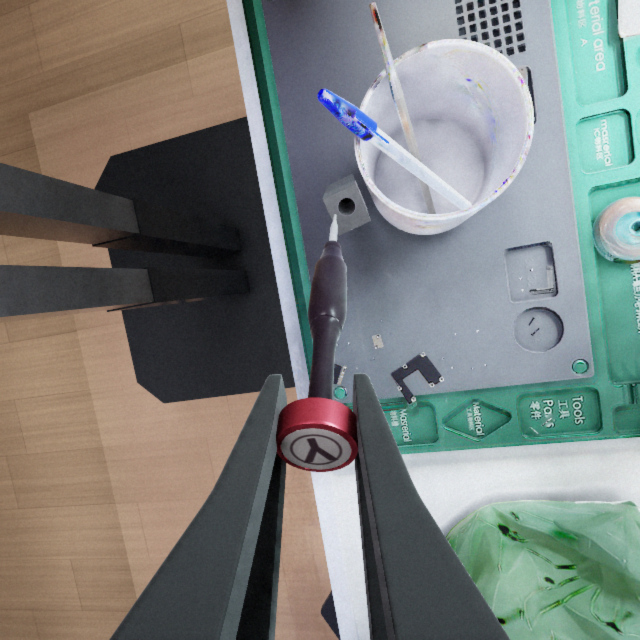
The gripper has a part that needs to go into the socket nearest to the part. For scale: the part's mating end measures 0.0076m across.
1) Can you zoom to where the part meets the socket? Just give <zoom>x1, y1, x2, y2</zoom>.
<zoom>270, 150, 370, 250</zoom>
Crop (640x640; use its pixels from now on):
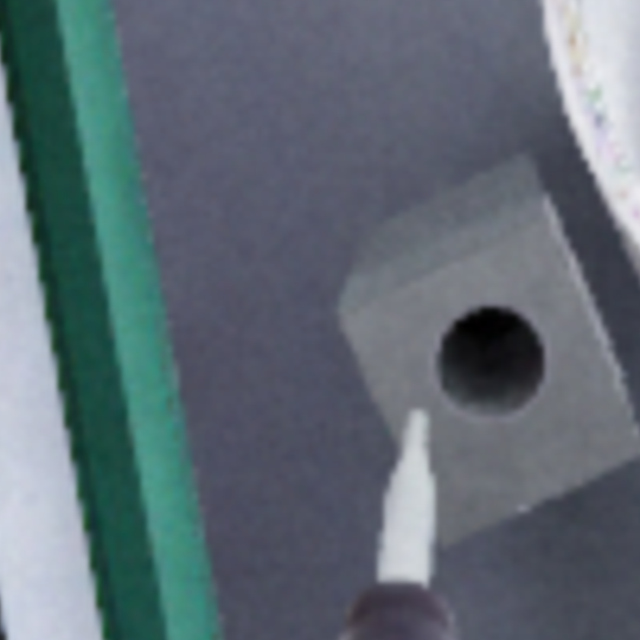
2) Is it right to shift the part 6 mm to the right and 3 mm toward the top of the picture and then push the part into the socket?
No. Tilt the part's rear end 13 degrees toward the top of the picture, pivoting on its leading end. Then make that move, and slide it straight in.
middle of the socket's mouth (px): [491, 363]
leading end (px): [417, 412]
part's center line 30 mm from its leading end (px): [403, 591]
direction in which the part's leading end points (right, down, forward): [0.06, -0.61, 0.79]
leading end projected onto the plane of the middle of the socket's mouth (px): [418, 396]
